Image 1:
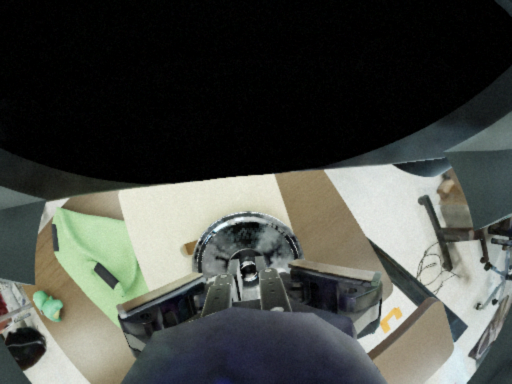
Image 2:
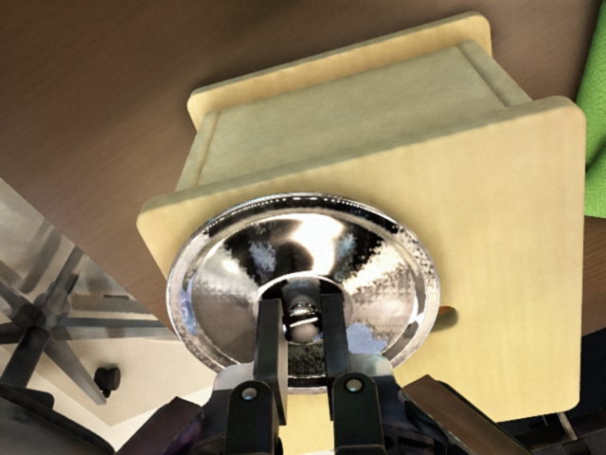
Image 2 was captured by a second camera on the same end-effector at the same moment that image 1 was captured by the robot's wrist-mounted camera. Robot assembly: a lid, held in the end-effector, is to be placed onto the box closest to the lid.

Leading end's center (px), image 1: (248,267)
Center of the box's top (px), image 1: (209,245)
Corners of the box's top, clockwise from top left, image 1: (115,190), (262,138), (312,293), (168,334)
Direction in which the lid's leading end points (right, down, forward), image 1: [-0.05, 0.07, 1.00]
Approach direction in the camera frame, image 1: [-0.05, 0.05, 1.00]
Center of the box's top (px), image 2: (387,326)
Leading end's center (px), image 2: (303,304)
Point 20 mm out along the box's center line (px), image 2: (394,366)
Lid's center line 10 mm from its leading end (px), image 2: (303,325)
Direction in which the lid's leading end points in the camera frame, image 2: [-0.01, -0.58, 0.81]
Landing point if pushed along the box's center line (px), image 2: (303,290)
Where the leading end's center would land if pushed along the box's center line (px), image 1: (248,265)
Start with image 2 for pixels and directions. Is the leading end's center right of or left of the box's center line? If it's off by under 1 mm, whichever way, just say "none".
Left
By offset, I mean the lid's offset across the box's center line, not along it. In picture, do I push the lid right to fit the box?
Yes
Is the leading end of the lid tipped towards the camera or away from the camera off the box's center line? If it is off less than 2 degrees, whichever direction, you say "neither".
neither
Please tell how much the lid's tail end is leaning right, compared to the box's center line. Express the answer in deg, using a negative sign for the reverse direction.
0
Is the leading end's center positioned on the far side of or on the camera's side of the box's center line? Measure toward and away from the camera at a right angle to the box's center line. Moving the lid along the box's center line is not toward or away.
Camera's side
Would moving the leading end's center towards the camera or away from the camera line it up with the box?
Away
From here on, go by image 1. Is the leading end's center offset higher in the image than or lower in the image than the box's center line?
Lower
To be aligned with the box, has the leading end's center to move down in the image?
No
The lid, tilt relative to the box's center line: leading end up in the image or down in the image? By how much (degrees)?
1 degree down
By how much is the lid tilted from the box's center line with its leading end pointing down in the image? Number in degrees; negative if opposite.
+1
